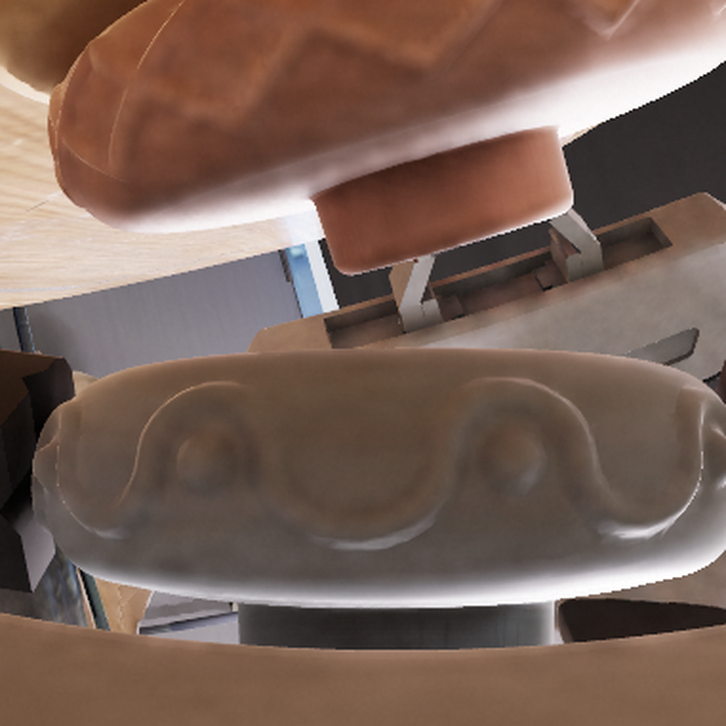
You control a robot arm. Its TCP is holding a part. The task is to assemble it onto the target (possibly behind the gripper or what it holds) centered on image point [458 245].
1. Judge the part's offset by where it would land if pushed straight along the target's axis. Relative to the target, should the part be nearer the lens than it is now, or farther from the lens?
Farther
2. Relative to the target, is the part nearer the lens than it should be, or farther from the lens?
Nearer
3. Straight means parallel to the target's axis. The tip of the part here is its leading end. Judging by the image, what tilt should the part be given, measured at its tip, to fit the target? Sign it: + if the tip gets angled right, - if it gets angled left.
-14.0°
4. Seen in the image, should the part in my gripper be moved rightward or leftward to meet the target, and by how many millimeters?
Rightward, 10.5 mm
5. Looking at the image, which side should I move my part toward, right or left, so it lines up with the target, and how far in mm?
Right, 10.5 mm
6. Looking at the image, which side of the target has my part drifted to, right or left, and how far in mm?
Left, 10.5 mm
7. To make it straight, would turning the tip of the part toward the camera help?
Yes
